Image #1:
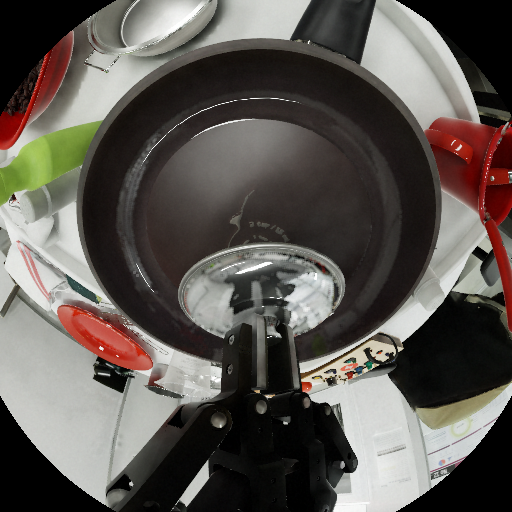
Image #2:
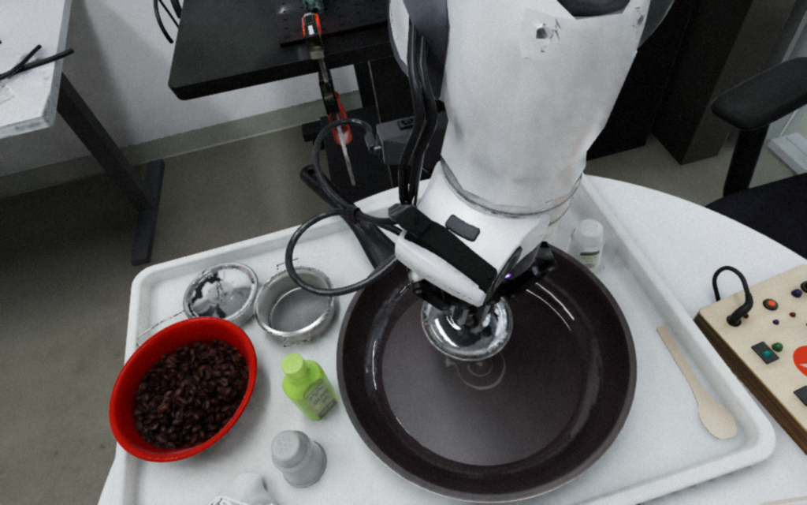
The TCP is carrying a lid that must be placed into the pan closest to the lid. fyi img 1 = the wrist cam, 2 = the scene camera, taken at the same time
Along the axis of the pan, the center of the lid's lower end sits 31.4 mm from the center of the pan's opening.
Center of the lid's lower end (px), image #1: [262, 305]
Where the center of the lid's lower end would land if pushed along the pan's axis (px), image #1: [261, 269]
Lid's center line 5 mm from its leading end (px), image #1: [263, 312]
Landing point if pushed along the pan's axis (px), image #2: [467, 332]
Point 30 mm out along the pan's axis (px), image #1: [261, 318]
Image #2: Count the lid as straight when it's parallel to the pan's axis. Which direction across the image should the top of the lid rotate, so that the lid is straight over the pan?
Left
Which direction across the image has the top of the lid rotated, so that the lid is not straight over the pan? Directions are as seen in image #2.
Right
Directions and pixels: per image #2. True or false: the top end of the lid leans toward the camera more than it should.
True
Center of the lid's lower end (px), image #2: [466, 318]
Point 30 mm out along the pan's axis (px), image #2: [479, 326]
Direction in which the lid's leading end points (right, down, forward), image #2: [-0.01, 0.57, 0.82]
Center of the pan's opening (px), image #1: [260, 285]
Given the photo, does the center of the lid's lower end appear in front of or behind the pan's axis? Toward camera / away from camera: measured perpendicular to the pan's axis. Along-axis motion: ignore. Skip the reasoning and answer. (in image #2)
Behind
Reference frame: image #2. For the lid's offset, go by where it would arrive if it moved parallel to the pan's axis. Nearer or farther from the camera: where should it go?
nearer
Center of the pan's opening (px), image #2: [478, 340]
